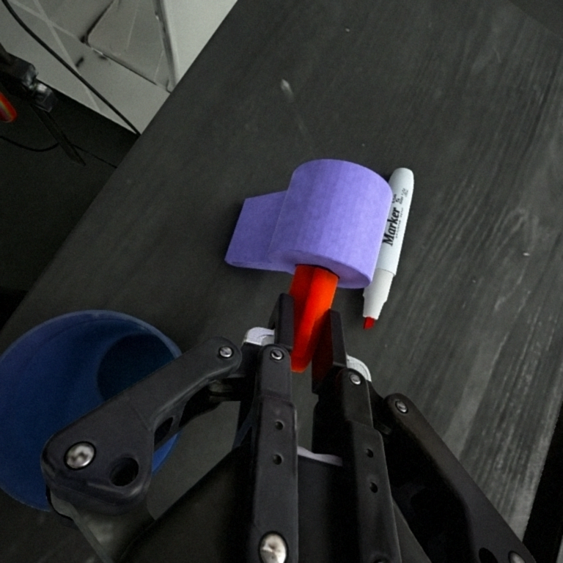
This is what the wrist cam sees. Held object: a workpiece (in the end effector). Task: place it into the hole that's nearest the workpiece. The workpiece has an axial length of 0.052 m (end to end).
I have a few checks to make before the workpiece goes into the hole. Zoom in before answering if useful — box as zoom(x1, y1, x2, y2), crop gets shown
zoom(250, 220, 430, 400)
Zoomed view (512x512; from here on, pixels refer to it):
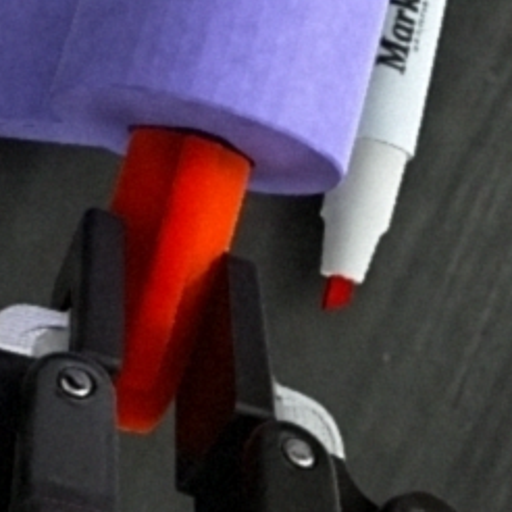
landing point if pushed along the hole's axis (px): (193, 144)
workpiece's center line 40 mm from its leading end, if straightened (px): (132, 359)
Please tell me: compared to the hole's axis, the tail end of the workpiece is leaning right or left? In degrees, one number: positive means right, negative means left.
0.0
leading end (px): (192, 147)
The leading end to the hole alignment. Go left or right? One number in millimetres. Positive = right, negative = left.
-0.2
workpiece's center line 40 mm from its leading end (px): (131, 359)
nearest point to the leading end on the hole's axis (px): (190, 149)
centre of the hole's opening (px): (191, 145)
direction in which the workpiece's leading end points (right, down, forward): [0.29, -0.93, 0.22]
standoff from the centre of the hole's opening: 0.7 mm
